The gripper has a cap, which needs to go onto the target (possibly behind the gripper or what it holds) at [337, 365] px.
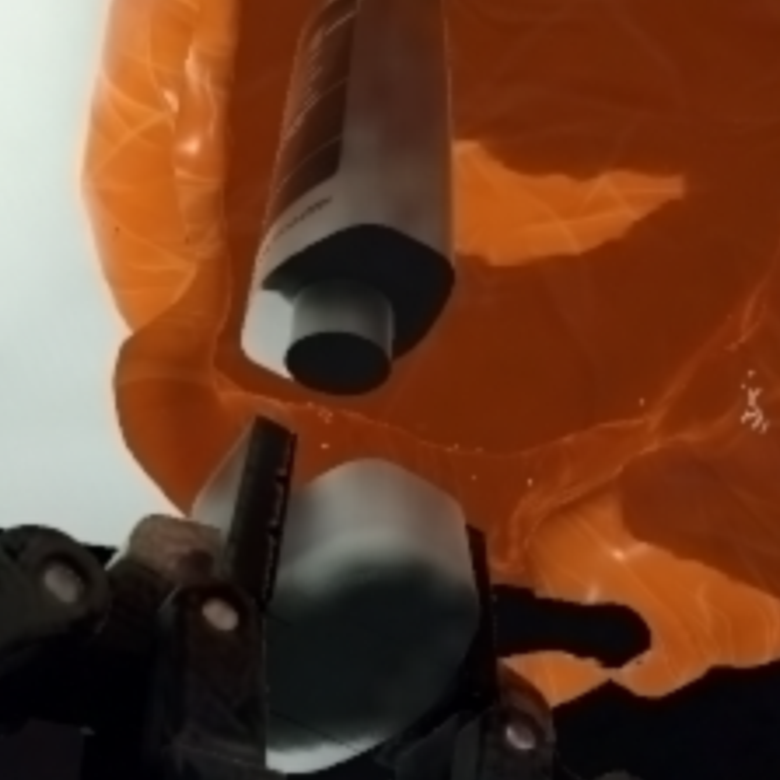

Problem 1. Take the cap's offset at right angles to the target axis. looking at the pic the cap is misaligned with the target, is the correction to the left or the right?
to the left

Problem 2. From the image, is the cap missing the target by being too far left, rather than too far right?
No

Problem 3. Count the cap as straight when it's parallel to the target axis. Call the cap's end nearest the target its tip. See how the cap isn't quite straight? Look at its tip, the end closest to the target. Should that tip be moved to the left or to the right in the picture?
Right

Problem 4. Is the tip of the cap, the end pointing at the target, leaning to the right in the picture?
No

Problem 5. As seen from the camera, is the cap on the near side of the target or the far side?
far

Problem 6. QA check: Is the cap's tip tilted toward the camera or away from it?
The tip is tilted 26° away from the camera.

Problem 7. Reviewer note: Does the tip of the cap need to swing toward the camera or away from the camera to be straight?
The tip needs to swing 26° toward the camera.

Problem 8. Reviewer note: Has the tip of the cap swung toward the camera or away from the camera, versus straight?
The tip has swung 26° away from the camera.
